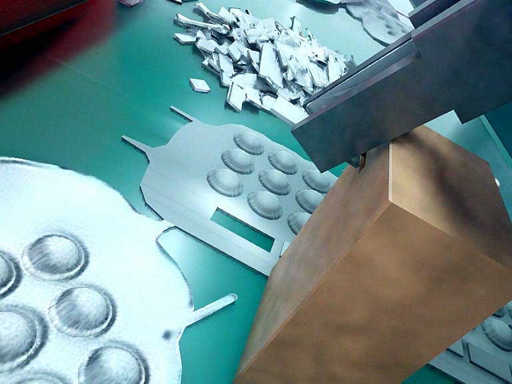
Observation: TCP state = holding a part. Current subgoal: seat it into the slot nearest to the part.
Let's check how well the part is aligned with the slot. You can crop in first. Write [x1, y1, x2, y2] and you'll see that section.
[220, 60, 390, 230]
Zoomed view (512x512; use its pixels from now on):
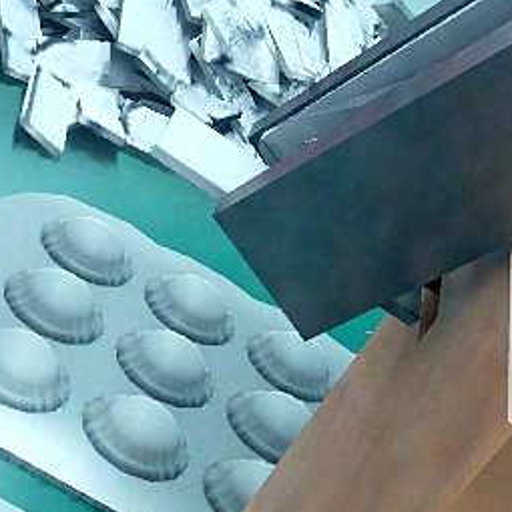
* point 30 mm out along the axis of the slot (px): [183, 159]
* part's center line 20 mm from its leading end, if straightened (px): [253, 204]
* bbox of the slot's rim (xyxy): [416, 259, 443, 344]
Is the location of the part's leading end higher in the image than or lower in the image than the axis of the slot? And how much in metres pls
0.0005 m lower
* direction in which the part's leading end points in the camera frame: [0.84, 0.54, 0.09]
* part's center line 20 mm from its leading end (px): [260, 194]
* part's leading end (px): [418, 299]
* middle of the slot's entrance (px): [430, 301]
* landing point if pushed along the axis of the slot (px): [429, 305]
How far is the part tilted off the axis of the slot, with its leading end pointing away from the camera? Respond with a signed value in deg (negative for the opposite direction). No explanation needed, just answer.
3
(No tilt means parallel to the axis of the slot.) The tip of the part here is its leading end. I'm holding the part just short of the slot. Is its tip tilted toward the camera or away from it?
Away from the camera.
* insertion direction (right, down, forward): [0.87, 0.49, 0.04]
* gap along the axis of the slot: 0.0013 m
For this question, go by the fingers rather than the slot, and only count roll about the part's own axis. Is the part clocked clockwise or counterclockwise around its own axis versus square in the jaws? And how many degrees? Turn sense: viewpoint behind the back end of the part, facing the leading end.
1 degree counterclockwise
